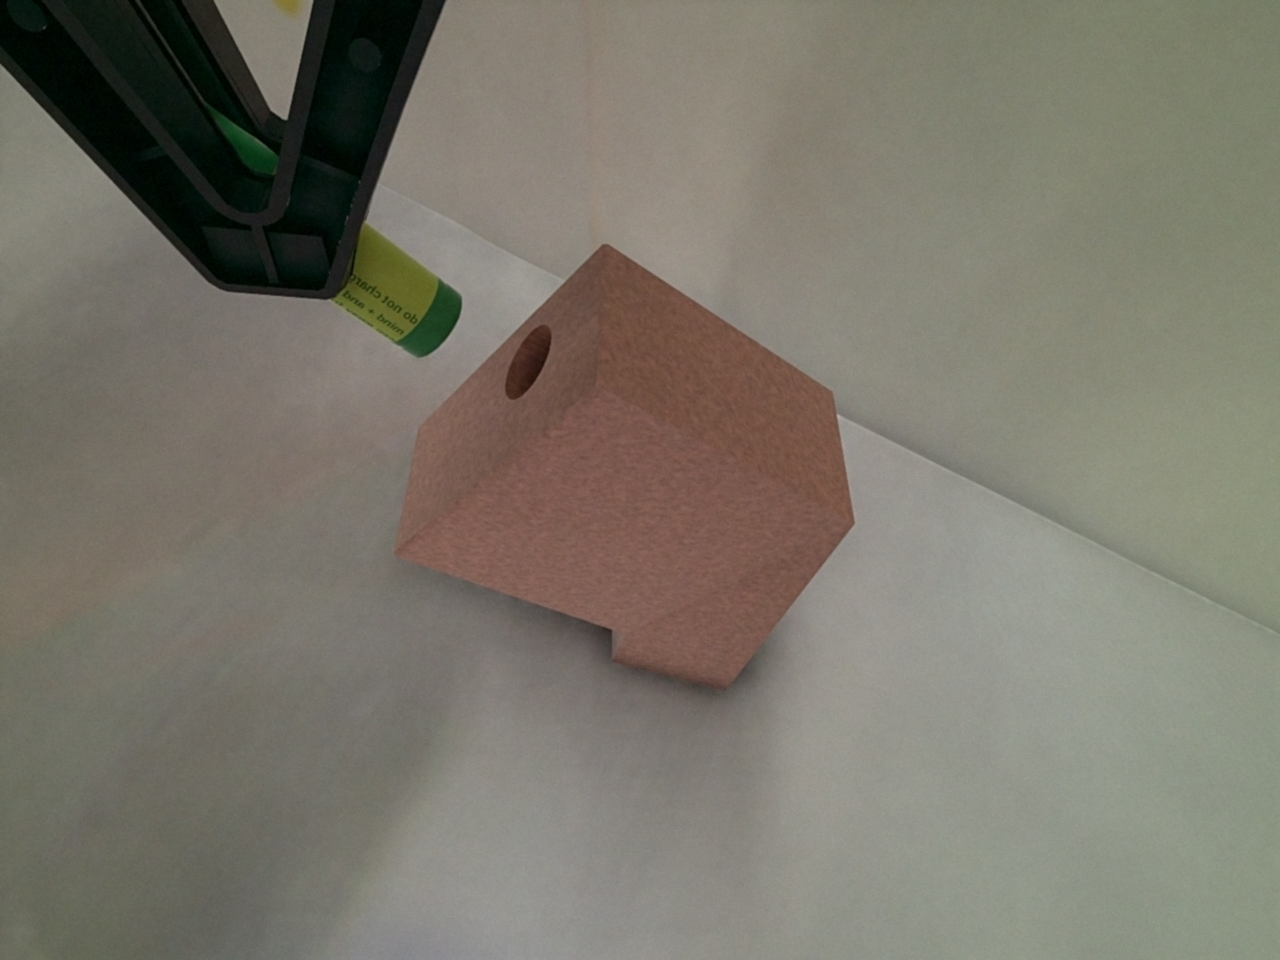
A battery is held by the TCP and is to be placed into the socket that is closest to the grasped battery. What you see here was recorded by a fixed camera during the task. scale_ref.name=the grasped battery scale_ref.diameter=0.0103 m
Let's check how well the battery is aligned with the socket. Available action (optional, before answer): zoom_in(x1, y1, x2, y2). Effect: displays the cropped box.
zoom_in(310, 190, 660, 540)
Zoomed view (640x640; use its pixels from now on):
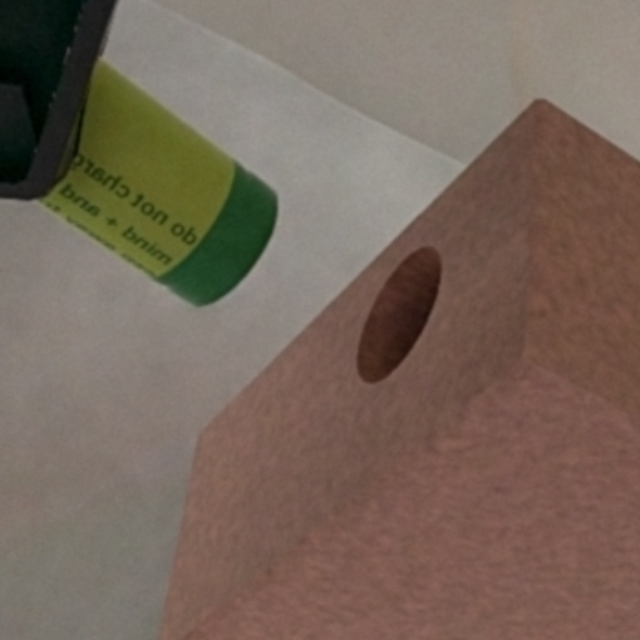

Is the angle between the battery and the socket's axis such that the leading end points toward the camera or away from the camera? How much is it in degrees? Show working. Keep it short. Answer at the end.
If it were straight, the battery would be seen about 74° from end-on
It's seen about 68° from end-on
Its back end leans 74 - 68 = 6° toward the camera, so its leading end points away from the camera
So: away, 6 deg

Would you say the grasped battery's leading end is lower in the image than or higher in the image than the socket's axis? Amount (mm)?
lower, 1.4 mm

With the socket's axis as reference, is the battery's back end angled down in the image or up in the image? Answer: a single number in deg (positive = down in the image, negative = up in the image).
-8

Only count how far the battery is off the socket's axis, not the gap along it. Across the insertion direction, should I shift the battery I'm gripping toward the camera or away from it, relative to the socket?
I should shift it toward the camera.

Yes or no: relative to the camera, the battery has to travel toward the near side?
Yes
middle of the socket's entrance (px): (398, 314)
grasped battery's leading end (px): (247, 258)
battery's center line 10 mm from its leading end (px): (130, 175)
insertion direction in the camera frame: [0.77, 0.36, 0.53]
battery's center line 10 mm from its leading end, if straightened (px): (116, 190)
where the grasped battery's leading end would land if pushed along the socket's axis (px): (384, 328)
